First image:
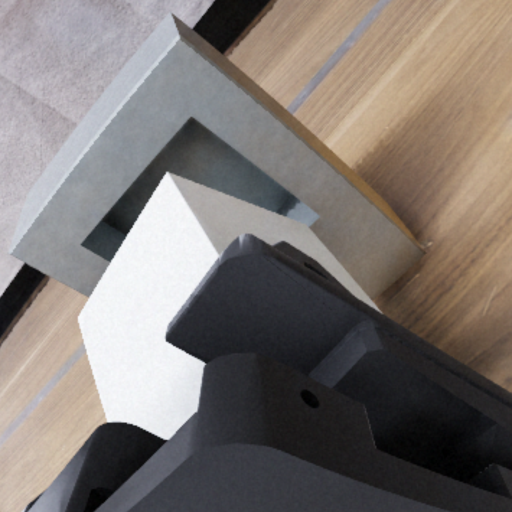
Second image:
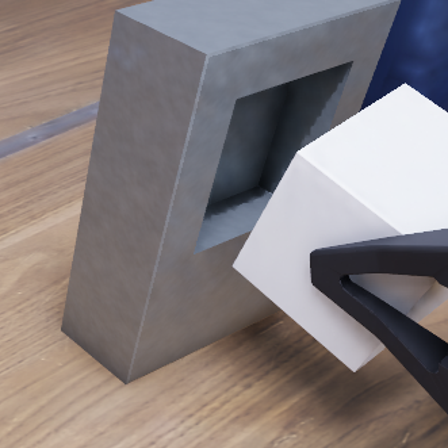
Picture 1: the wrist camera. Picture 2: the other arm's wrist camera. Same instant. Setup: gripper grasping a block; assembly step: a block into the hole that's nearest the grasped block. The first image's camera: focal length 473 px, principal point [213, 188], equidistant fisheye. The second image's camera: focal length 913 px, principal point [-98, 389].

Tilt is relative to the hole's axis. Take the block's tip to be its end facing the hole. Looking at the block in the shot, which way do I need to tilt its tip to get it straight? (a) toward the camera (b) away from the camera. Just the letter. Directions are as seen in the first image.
b

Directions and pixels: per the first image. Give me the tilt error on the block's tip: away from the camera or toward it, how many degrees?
Toward the camera, 7°

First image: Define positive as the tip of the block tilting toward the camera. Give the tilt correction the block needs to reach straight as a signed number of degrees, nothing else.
-7

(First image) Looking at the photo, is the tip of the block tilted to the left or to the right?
To the left.

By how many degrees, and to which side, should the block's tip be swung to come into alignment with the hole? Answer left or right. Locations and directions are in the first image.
14 degrees, right

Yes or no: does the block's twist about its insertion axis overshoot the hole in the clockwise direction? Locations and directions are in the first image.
No

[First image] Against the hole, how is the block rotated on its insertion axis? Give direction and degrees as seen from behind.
Anticlockwise 8°

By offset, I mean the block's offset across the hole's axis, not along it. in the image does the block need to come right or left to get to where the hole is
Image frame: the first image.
right

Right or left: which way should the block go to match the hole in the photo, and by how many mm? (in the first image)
Right, 5.3 mm

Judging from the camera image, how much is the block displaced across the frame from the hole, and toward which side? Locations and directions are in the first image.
5.3 mm toward the left
